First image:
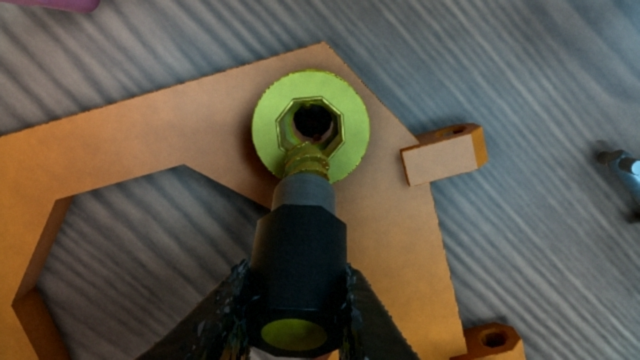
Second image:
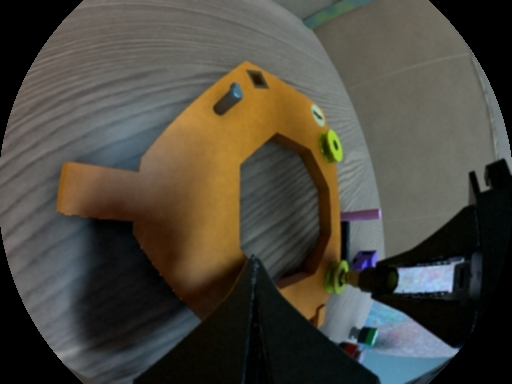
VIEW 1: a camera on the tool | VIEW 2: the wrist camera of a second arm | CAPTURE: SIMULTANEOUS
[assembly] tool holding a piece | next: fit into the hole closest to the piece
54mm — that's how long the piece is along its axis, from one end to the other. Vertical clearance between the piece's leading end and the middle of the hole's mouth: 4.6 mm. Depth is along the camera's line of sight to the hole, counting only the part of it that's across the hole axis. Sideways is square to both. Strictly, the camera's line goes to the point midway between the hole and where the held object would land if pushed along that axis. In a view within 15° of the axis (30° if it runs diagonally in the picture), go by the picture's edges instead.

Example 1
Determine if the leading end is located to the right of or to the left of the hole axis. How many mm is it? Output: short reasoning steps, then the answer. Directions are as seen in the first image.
Leading end at (308, 155), hole at (310, 131)
Gap along the axis ≈ 4.6 mm
Pushed straight in, it lands at (308, 152)
Its miss has a component of 2.1 px to the left
Scale that way ≈ 3.46 px/mm
Offset = 2.1 / 3.46 = 0.6 mm
Answer: 0.6 mm left
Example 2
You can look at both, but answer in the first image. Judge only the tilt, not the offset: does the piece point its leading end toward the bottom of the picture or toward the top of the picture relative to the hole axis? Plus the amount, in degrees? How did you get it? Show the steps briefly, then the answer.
Leading end at (308, 155)
50 mm back along its center line: (295, 319)
If it were straight, that would be at (300, 217)
The difference has a component of 116.4 px toward the bottom of the picture
At about 4.82 px/mm, that's 116.4 / 4.82 = 24.1 mm
Its rear end leans asin(24.1 / 50) = 29° that way, so its leading end points toward the top of the picture
Answer: 29° up
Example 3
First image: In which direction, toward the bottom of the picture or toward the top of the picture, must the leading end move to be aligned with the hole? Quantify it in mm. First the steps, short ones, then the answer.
Leading end at (308, 155), hole at (310, 131)
Gap along the axis ≈ 4.6 mm
Pushed straight in, it lands at (308, 152)
Its miss has a component of 21.0 px toward the bottom of the picture
Scale that way ≈ 3.42 px/mm
Offset = 21.0 / 3.42 = 6.1 mm
Answer: 6.1 mm up
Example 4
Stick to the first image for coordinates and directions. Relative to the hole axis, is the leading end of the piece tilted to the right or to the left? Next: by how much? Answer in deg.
2° right
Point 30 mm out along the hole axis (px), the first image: (307, 153)
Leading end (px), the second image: (344, 277)
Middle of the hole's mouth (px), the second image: (342, 277)
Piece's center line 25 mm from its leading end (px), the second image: (364, 279)
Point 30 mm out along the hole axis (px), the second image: (372, 280)
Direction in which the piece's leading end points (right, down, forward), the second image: [-0.23, 0.32, 0.92]
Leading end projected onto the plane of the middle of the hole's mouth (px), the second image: (340, 277)
